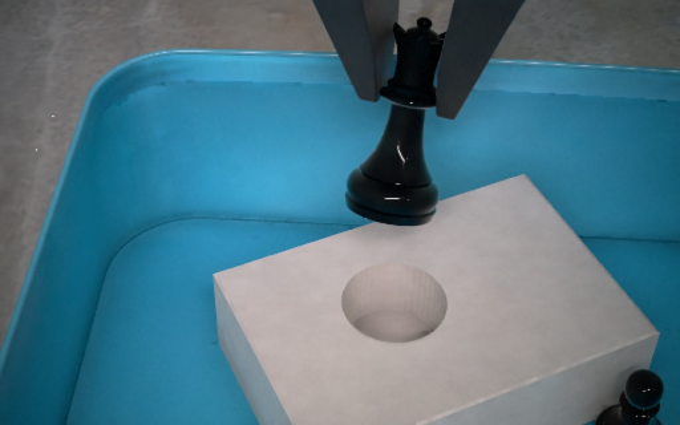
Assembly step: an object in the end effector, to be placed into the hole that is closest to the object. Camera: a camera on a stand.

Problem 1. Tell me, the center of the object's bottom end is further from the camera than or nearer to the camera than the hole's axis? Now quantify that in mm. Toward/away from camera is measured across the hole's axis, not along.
3.6 mm further
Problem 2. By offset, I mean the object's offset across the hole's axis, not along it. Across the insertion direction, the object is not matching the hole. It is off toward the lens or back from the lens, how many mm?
Back from the lens, 3.6 mm.
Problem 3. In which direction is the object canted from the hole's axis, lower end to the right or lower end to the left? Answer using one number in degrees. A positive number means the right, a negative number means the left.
-7
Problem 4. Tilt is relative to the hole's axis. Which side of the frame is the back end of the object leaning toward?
Right
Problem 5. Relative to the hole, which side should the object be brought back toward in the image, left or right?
Right
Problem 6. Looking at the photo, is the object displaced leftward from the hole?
Yes
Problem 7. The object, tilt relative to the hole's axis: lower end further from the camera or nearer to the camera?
Nearer
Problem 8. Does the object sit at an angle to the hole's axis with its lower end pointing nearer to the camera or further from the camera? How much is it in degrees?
26 degrees nearer
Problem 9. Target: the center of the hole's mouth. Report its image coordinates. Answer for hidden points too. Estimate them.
(394, 301)
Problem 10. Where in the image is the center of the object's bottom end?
(388, 210)
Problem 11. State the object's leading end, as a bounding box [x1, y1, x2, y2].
[344, 194, 433, 227]
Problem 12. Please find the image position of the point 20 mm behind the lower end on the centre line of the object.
(406, 119)
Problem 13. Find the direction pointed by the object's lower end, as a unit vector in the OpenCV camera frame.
[-0.16, 0.93, 0.32]
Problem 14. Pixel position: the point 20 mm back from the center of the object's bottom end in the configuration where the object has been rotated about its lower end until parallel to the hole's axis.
(393, 138)
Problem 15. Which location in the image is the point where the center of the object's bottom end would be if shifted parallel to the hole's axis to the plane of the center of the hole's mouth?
(384, 288)
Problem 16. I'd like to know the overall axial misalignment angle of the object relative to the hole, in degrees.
27
